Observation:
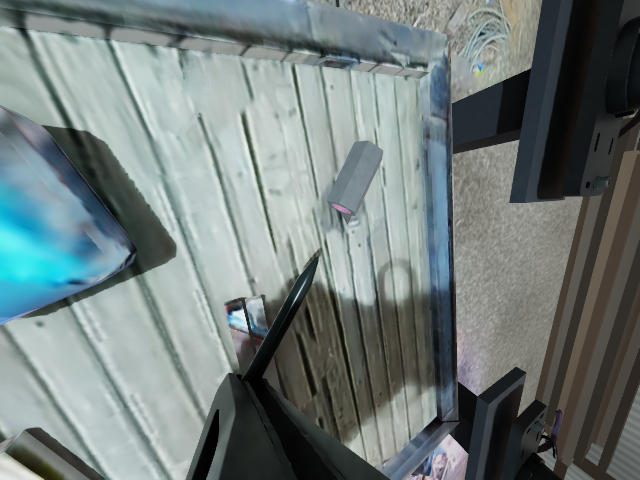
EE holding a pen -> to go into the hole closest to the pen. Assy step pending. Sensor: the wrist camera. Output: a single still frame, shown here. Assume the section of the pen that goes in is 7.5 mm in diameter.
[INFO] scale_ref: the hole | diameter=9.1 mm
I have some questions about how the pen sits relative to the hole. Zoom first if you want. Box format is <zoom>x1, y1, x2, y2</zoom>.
<zoom>260, 180, 390, 310</zoom>
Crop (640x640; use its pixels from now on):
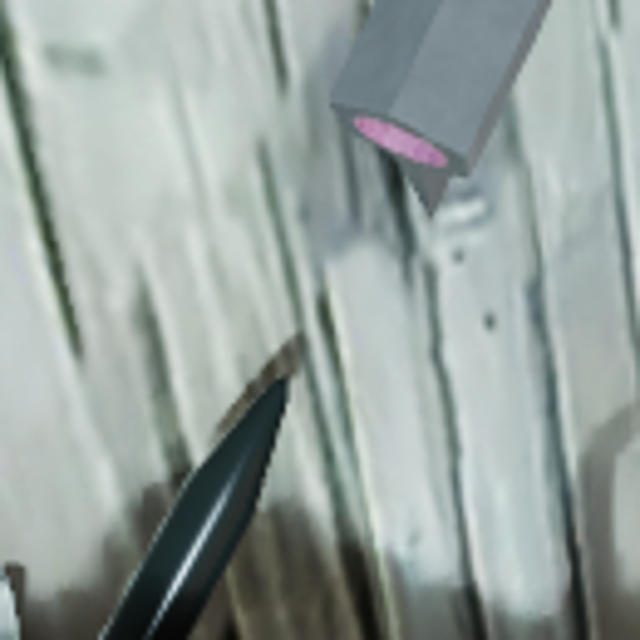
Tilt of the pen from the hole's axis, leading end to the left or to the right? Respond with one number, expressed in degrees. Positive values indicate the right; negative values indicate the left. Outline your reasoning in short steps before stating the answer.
Leading end at [288, 371]
20 mm back along its center line: [190, 553]
If it were straight, that would be at [201, 555]
The difference has a component of 10.8 px to the left
At about 10.21 px/mm, that's 10.8 / 10.21 = 1.1 mm
Its rear end leans asin(1.1 / 20) = 3° that way, so its leading end points to the right
So: +3
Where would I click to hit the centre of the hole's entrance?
[399, 141]
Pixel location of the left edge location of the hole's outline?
[359, 122]
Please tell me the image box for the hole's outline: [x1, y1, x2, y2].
[358, 120, 440, 162]
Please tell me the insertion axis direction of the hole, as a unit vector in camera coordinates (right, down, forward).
[0.43, -0.90, 0.03]
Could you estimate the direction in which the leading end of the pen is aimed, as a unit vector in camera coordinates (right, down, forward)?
[0.48, -0.87, 0.11]
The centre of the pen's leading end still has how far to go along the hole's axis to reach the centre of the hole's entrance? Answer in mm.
26.2 mm
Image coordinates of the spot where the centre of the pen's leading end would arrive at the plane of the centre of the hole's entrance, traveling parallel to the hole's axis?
[401, 134]
